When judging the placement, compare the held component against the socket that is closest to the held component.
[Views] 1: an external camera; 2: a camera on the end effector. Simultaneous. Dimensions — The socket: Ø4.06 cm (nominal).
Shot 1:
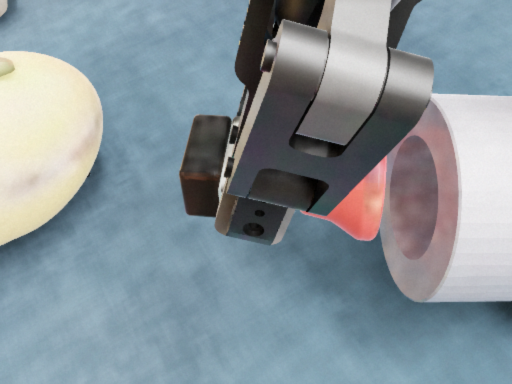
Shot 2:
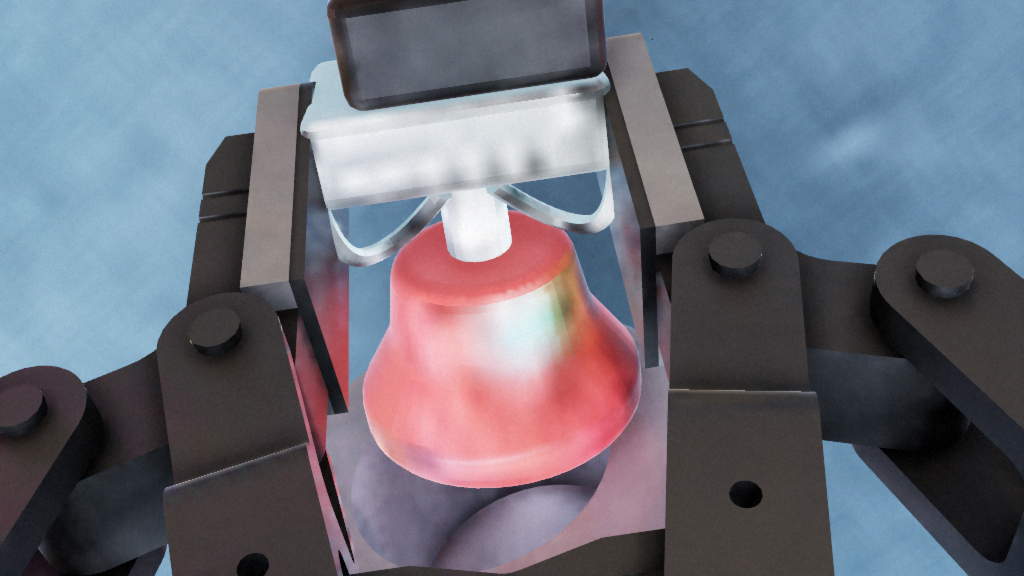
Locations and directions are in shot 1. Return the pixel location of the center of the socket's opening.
(411, 197)
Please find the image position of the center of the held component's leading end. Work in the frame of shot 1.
(378, 181)
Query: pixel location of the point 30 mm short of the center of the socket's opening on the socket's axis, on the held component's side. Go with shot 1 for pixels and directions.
(321, 196)
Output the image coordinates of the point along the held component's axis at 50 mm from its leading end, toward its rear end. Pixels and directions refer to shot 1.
(230, 172)
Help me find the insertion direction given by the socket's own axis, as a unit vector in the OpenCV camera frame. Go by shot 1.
[0.99, 0.01, 0.13]
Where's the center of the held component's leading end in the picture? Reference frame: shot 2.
(505, 402)
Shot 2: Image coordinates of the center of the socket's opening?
(478, 460)
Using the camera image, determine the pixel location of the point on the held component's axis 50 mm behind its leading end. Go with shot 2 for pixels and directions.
(452, 78)
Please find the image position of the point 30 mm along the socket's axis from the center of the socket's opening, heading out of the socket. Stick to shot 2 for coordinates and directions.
(409, 315)
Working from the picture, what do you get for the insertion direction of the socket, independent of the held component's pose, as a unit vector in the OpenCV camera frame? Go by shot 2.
[0.29, 0.74, 0.61]
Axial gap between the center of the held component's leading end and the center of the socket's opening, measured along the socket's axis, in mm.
9.4 mm
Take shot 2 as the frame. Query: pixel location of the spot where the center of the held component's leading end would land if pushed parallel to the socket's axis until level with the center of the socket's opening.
(524, 445)
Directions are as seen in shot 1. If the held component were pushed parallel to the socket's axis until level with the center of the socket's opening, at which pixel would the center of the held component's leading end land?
(405, 182)
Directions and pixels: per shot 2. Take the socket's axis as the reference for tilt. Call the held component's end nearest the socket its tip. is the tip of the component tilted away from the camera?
no
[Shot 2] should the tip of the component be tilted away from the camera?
yes
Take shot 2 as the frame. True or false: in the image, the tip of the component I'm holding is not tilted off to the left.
False
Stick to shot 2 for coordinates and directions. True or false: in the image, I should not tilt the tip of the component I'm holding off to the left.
True
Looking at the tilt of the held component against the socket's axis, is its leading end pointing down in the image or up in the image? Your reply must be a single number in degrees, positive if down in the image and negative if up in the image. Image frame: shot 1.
3
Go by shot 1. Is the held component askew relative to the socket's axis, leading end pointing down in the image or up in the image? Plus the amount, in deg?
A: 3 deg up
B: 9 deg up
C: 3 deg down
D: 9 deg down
C
